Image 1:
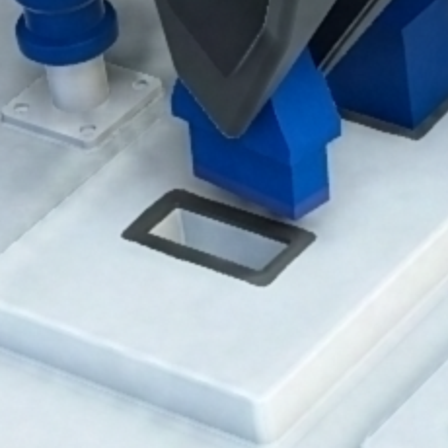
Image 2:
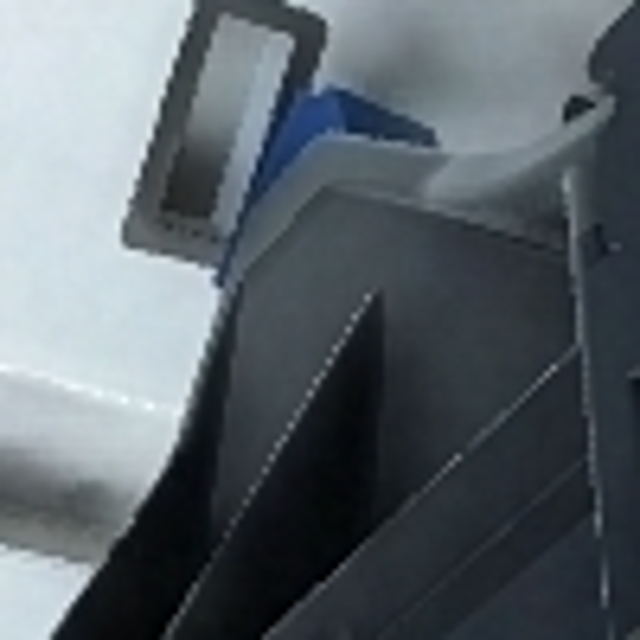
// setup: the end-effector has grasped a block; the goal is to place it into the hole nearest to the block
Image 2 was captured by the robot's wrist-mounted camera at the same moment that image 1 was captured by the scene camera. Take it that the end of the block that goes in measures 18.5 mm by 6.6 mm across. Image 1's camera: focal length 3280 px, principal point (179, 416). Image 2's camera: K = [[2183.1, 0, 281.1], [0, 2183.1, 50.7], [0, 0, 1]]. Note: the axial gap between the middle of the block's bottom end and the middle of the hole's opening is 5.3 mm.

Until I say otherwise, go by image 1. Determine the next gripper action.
Tilt the block's tail end 3° to the left and 3° nearer to the camera, pivoting on its leading end. Twist it 7° anticlockwise, as seen from its tail end. Shift the block 7 mm to the left and 2 mm nearer to the camera. Then guide it straight in.
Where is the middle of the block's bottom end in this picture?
(261, 187)
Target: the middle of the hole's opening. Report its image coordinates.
(217, 236)
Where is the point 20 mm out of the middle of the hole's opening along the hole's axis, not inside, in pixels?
(197, 109)
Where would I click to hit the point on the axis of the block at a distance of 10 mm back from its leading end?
(255, 121)
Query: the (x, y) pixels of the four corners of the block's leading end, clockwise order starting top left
(193, 175), (228, 154), (330, 199), (295, 221)
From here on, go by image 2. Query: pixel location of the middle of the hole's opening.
(226, 130)
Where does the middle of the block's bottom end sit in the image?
(288, 198)
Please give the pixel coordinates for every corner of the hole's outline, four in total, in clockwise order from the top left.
(219, 12), (299, 36), (233, 246), (153, 224)
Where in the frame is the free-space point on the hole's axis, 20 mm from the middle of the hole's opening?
(276, 168)
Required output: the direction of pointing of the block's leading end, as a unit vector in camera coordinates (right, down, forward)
[-0.29, -0.14, 0.95]
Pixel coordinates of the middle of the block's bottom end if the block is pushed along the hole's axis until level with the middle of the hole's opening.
(275, 187)
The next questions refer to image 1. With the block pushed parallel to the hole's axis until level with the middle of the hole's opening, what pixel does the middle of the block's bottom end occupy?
(266, 219)
